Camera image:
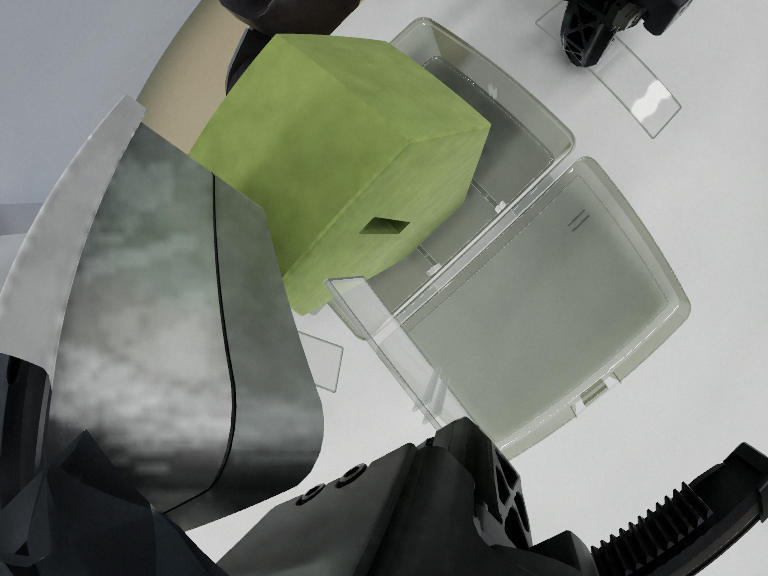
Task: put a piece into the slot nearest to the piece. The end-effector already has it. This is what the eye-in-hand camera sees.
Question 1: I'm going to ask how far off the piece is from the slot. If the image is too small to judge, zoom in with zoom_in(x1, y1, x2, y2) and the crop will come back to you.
zoom_in(260, 190, 590, 520)
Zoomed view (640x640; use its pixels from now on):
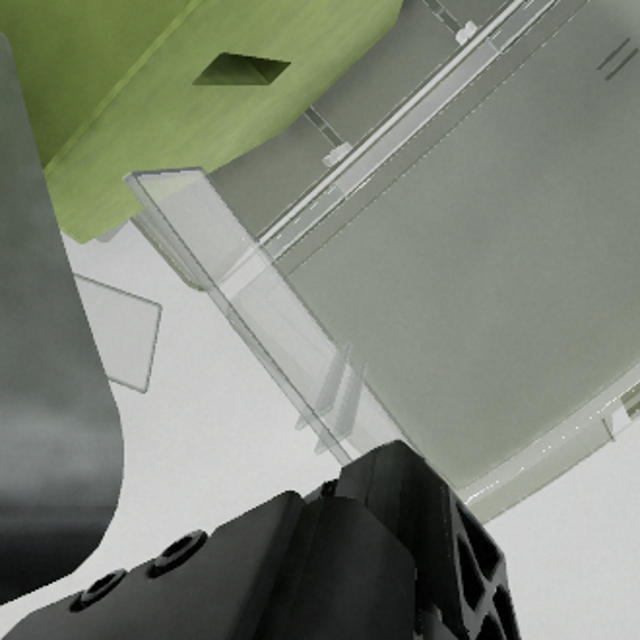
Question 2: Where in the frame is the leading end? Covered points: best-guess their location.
(167, 171)
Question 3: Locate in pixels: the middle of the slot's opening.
(249, 71)
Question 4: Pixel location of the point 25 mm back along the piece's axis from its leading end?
(244, 273)
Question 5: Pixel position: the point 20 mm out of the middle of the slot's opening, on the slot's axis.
(323, 151)
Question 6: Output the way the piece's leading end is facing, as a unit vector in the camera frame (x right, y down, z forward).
[-0.60, -0.79, 0.11]
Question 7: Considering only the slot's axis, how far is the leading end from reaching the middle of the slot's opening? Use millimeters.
1.8 mm
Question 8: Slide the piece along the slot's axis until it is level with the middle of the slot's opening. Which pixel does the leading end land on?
(161, 164)
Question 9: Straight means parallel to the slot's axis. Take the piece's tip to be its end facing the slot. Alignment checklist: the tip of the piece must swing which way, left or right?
left
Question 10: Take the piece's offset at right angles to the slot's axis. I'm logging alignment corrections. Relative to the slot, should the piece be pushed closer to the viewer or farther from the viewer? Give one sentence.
It should be pushed closer to the viewer.
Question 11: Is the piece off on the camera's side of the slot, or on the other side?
the other side
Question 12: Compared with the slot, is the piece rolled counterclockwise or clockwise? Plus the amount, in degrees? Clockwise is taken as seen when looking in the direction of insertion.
6° clockwise
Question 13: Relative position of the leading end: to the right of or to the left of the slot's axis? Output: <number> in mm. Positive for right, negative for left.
-24.3
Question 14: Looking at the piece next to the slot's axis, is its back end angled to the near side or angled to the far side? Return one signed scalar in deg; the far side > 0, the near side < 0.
-1
